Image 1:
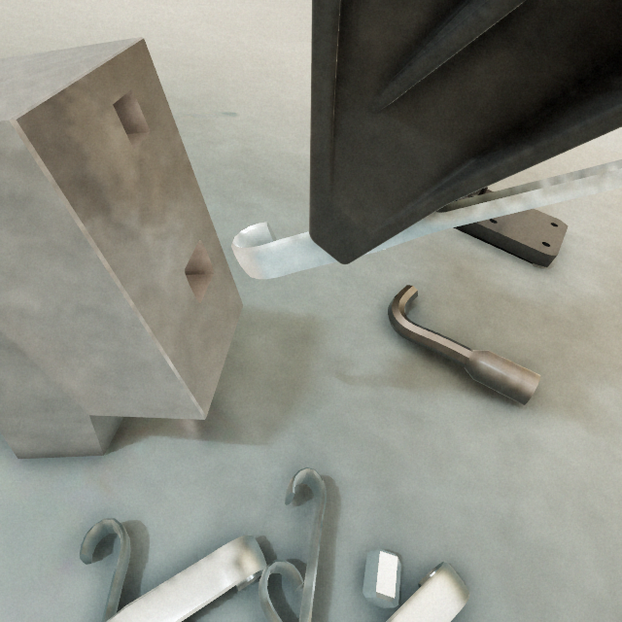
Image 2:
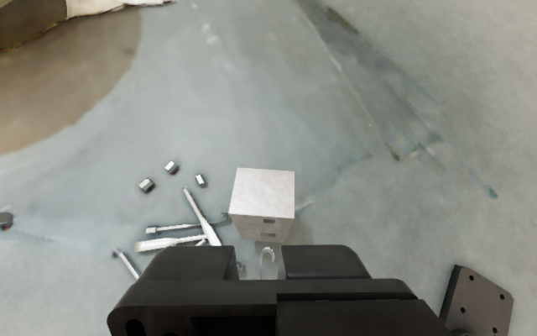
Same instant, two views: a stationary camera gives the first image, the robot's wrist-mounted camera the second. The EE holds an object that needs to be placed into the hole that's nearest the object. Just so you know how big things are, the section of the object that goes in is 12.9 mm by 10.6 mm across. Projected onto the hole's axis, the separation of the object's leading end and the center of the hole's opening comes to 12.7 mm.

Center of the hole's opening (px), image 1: x=200, y=271
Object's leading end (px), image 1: x=238, y=256
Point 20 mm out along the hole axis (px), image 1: x=268, y=269
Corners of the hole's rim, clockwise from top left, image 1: x=200, y=237, x=214, y=271, x=199, y=306, x=183, y=271
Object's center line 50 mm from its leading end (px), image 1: x=428, y=209
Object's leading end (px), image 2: x=267, y=248
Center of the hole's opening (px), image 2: x=268, y=234
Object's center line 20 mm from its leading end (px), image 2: x=267, y=274
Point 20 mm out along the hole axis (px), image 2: x=266, y=258
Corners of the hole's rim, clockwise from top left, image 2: x=260, y=232, x=276, y=233, x=276, y=237, x=260, y=235
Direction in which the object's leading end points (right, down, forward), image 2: [-0.01, -0.73, 0.68]
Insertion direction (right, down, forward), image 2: [0.07, -0.84, 0.54]
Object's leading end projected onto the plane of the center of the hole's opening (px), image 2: x=268, y=233
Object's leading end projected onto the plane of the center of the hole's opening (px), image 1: x=194, y=258

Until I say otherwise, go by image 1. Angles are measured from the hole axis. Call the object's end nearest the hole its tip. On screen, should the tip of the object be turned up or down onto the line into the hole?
up

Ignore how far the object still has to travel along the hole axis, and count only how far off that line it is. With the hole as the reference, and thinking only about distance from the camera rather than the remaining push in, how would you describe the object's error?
Closer to the camera than the target

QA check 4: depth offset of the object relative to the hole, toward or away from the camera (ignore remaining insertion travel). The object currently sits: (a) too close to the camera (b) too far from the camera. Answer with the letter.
a

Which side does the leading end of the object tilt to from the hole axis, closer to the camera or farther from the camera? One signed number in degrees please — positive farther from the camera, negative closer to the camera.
3

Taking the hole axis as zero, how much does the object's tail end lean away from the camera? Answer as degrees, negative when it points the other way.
-3

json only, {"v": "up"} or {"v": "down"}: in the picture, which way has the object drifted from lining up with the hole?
{"v": "up"}

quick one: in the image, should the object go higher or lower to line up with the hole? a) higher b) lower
b

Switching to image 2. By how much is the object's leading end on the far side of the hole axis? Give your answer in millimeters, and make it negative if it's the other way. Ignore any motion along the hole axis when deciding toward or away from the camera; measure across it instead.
-5
